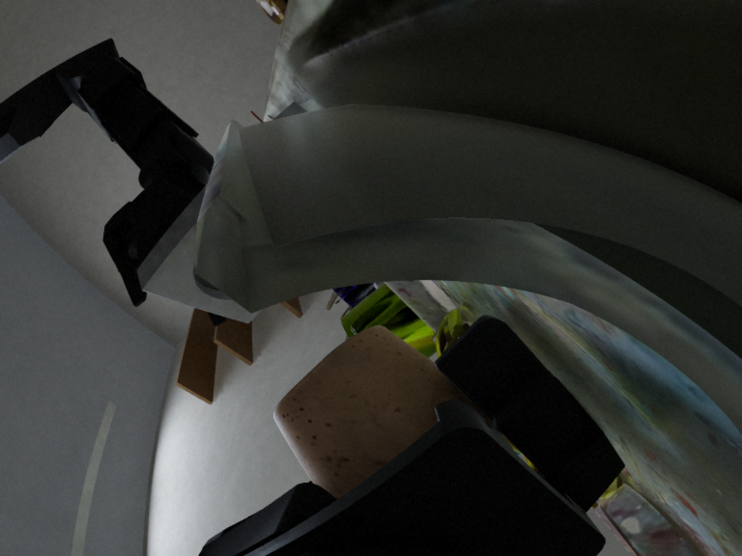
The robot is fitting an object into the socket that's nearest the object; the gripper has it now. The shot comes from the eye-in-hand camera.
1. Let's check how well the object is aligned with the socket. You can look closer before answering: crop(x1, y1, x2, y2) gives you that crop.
crop(90, 120, 500, 530)
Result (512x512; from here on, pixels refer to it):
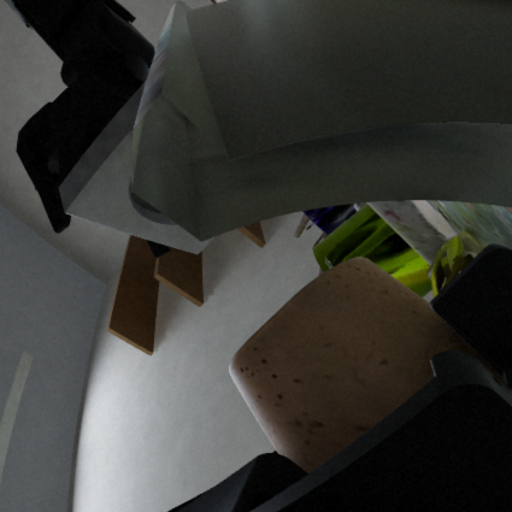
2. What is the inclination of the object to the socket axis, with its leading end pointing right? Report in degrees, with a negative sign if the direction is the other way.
-6
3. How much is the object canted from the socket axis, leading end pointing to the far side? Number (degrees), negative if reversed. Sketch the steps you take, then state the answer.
If it were straight, the object would be seen about 73° from end-on
It's seen about 79° from end-on
Its rear end leans 79 - 73 = 6° to the far side, so its leading end points to the near side
Answer: -6
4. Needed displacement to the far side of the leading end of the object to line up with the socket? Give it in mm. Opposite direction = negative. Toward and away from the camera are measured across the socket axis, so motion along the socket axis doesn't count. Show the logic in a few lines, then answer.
Leading end at (299, 315), socket at (199, 173)
Gap along the axis ≈ 107.0 mm
Pushed straight in, it lands at (195, 156)
Its miss has a component of 16.8 px to the near side
Scale that way ≈ 1.16 px/mm
Offset = 16.8 / 1.16 = 14.5 mm
Answer: 14.5
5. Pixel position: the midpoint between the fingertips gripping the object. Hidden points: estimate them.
(374, 394)
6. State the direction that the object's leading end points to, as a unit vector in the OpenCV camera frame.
[-0.68, -0.67, 0.31]
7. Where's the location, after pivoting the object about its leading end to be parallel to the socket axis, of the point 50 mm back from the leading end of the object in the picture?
(370, 409)
